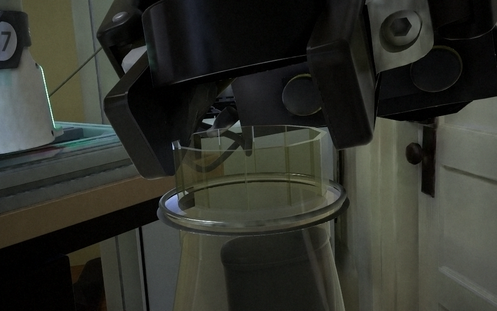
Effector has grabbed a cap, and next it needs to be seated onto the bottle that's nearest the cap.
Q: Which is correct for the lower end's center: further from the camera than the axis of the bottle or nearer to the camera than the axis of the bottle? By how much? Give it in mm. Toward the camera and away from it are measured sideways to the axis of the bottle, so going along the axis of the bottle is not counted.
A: 0.2 mm nearer
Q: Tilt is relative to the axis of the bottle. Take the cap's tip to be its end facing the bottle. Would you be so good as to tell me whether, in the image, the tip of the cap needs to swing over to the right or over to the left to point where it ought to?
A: It needs to swing 9° over to the left.
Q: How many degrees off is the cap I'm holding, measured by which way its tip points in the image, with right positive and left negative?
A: 9°
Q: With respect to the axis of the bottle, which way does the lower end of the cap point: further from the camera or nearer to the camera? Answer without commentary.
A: Nearer
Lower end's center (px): (246, 72)
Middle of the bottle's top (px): (248, 136)
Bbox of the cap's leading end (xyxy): [154, 50, 338, 91]
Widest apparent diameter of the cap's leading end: 189 px
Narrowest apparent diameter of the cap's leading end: 9 px
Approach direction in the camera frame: [0.06, 0.98, 0.19]
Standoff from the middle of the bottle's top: 14.2 mm
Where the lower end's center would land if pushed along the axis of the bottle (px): (249, 136)
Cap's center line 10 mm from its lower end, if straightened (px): (243, 25)
